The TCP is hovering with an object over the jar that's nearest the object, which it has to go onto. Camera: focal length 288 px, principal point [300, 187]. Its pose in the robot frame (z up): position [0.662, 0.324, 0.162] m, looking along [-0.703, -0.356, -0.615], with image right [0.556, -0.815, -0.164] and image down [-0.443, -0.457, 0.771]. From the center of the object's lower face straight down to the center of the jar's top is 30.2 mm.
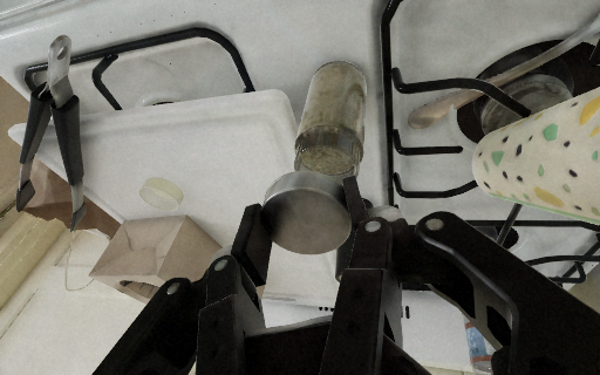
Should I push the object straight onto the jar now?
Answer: No. Tilt the object's tail end 14° farther from the camera, pivoting on its leading end. Shift the object 6.5 mm right and 3.1 mm farther from the camera. Then guide it straight on.
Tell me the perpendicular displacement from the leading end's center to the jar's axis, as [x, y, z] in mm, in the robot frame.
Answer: [0.7, -7.2, 0.0]
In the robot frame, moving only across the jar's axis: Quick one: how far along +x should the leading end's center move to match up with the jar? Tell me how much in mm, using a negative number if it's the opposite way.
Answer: 0.7
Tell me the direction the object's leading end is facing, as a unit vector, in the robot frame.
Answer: [-0.21, -0.12, -0.97]
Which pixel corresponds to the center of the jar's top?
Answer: [325, 169]
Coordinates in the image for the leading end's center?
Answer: [307, 206]
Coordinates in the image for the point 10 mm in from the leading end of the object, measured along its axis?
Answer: [305, 219]
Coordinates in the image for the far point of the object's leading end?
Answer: [303, 236]
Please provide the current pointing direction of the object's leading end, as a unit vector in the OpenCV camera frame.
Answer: [0.14, -0.60, 0.79]
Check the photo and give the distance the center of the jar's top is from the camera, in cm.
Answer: 17.1 cm
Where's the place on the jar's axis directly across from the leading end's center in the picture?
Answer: [319, 211]
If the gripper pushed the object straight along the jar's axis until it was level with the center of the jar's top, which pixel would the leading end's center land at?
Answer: [315, 164]
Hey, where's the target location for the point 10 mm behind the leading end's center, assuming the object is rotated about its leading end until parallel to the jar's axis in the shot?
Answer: [304, 222]
